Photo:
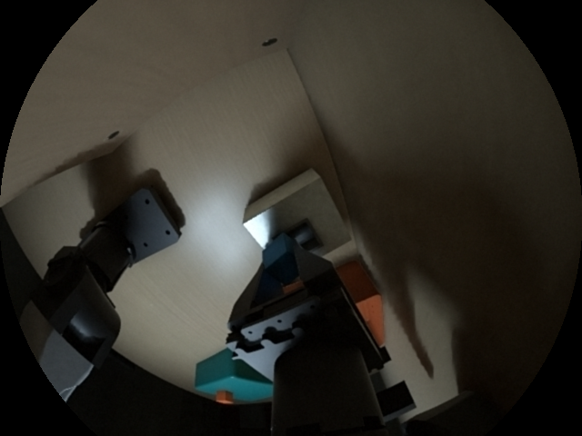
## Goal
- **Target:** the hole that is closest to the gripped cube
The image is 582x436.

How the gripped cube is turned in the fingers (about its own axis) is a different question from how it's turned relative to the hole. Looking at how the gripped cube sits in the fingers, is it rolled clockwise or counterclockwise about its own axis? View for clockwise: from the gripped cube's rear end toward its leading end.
counterclockwise
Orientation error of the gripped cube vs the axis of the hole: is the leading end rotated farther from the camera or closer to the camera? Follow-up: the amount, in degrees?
0.8° closer
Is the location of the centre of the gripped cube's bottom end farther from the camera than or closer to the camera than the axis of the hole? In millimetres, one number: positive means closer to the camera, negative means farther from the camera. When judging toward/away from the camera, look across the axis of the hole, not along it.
-2.9
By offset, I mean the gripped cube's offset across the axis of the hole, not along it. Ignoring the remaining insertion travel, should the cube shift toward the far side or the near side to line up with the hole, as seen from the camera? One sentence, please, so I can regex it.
It should shift toward the near side.
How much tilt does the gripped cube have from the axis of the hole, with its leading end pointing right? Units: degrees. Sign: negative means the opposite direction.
-0.2
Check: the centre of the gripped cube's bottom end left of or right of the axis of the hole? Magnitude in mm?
16.9 mm left
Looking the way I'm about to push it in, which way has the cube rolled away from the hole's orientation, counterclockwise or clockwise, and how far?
Counterclockwise, 13.7°.
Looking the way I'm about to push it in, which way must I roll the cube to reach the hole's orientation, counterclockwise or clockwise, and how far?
Clockwise, 13.7°.
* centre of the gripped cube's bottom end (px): (282, 249)
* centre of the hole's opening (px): (298, 241)
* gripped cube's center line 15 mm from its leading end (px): (284, 259)
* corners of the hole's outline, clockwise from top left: (275, 238), (305, 221), (320, 244), (292, 259)
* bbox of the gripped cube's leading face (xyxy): [261, 231, 303, 265]
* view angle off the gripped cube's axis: 37.3°
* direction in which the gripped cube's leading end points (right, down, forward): [-0.14, -0.46, 0.87]
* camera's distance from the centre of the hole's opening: 19.8 cm
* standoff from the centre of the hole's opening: 3.0 mm
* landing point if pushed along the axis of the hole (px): (282, 248)
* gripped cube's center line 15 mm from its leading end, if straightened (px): (284, 259)
